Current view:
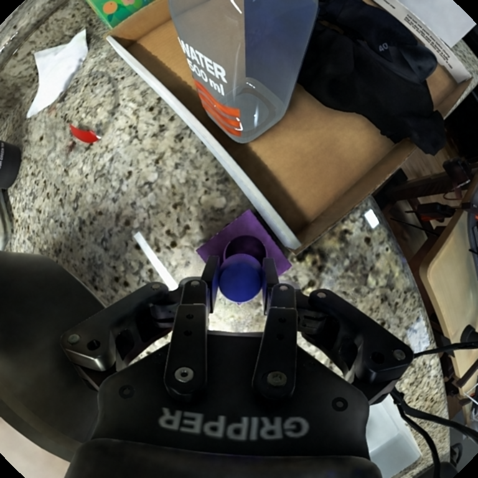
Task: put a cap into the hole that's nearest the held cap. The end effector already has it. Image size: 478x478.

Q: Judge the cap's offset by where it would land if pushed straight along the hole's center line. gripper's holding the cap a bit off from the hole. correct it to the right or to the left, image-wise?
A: to the right
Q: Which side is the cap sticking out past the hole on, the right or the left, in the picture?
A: left
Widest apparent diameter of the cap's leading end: 45 px
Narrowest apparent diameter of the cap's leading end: 43 px
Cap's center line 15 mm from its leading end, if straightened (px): [240, 280]
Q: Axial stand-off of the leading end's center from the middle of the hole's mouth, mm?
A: Hard to tell from nearly end-on: probably 0 to 12 mm. A side view would help.
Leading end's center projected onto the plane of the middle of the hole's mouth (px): [241, 273]
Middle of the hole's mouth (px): [245, 257]
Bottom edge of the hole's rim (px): [245, 279]
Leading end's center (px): [240, 275]
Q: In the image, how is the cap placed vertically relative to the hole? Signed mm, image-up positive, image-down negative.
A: -12.2 mm
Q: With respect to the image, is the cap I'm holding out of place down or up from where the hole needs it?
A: down
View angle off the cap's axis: 13°
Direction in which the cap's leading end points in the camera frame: [0.04, -0.06, 1.00]
